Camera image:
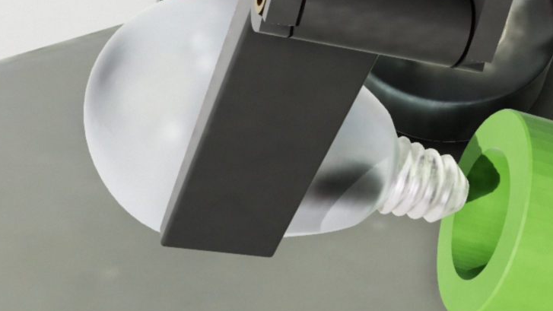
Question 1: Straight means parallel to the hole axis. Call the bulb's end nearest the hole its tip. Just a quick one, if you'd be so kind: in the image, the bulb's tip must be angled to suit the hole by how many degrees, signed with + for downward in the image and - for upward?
-3°

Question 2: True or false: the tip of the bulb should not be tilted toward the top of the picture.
False

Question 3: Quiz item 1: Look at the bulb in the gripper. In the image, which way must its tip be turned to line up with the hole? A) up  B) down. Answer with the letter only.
A

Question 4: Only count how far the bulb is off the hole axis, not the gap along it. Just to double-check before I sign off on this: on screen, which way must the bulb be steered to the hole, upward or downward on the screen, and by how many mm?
Downward, 3 mm

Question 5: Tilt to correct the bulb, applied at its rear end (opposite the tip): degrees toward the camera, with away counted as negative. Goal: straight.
-3°

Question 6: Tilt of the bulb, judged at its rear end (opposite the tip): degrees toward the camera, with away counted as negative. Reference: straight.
3°

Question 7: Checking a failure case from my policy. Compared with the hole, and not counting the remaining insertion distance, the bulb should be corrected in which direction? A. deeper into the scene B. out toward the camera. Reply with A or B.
B

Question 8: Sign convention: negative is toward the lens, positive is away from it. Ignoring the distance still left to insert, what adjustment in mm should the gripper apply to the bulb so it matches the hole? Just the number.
-3

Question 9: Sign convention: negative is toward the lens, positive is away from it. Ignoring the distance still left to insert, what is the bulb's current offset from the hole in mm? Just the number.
3
